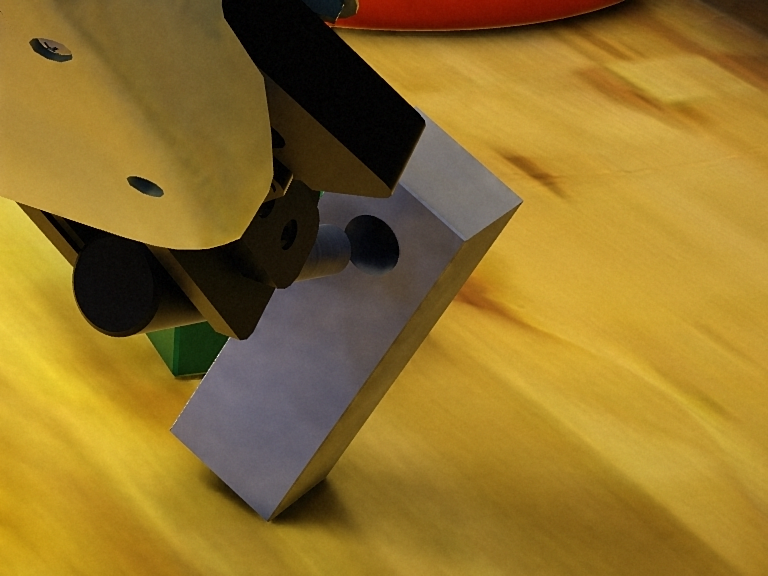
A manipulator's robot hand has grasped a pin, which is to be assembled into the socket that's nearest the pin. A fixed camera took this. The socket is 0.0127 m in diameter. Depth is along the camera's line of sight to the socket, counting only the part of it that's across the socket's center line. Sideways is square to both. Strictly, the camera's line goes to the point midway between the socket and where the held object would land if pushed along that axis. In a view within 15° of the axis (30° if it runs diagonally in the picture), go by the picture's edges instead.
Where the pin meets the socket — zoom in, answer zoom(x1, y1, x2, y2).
zoom(290, 180, 420, 310)
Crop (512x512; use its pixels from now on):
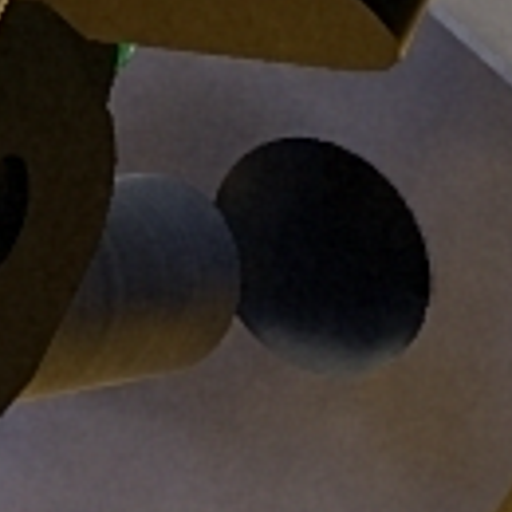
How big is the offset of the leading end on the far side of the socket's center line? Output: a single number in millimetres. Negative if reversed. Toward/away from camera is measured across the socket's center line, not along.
0.9
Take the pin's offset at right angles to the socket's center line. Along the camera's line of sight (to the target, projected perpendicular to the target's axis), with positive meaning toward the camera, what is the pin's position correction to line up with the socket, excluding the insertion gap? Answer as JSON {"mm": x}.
{"mm": 0.9}
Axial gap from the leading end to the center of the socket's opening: 9.9 mm
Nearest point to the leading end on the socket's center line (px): [218, 324]
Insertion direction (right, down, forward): [0.50, -0.35, 0.79]
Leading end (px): [166, 272]
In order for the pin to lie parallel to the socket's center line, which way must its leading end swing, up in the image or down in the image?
Up
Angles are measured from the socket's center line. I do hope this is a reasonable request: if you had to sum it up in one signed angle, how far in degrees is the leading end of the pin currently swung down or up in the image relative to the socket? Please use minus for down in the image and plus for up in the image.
-11°
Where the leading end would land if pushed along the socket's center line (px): [268, 206]
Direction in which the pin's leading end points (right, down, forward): [0.46, -0.09, 0.88]
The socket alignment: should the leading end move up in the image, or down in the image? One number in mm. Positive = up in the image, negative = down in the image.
-3.6
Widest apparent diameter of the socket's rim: 254 px
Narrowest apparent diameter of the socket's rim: 202 px
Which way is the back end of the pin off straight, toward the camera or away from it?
Toward the camera, by 11°.
